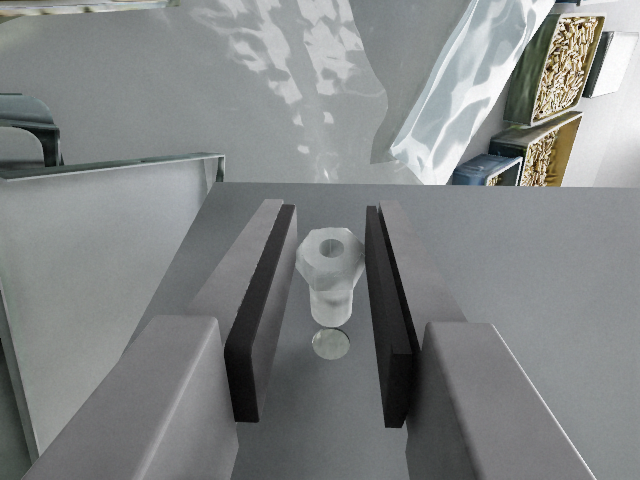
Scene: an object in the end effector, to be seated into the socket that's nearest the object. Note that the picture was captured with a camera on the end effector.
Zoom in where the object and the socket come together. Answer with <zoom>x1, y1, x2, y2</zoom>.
<zoom>220, 230, 400, 410</zoom>
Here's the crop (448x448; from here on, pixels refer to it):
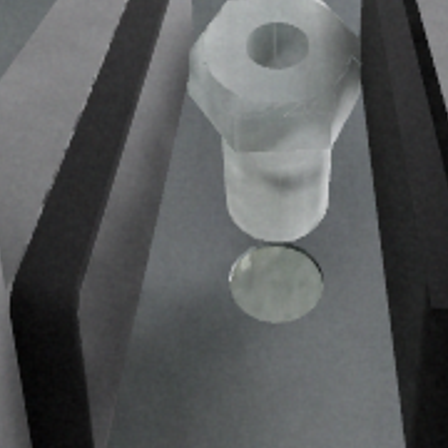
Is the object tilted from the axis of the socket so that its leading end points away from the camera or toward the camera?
away
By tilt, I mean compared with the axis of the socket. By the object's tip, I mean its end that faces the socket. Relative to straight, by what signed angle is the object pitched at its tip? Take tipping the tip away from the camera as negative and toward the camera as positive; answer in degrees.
-6°
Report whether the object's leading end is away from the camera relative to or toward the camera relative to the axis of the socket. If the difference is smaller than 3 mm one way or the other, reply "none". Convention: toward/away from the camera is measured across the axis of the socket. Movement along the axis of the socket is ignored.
none
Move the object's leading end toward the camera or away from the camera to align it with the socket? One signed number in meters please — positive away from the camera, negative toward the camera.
0.0002
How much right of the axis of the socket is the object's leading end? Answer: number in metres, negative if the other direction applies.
0.0000
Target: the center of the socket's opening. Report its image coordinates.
[276, 281]
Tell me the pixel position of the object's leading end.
[276, 201]
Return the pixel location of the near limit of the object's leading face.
[276, 245]
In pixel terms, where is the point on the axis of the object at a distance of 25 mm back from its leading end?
[277, 45]
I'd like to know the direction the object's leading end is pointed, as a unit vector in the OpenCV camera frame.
[0.02, 0.70, 0.71]
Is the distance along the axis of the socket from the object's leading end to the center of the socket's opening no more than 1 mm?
no
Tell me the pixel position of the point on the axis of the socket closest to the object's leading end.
[276, 199]
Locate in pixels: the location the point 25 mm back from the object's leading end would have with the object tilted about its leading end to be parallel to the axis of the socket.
[277, 26]
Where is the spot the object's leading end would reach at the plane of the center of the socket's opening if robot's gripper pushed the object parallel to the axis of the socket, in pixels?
[276, 282]
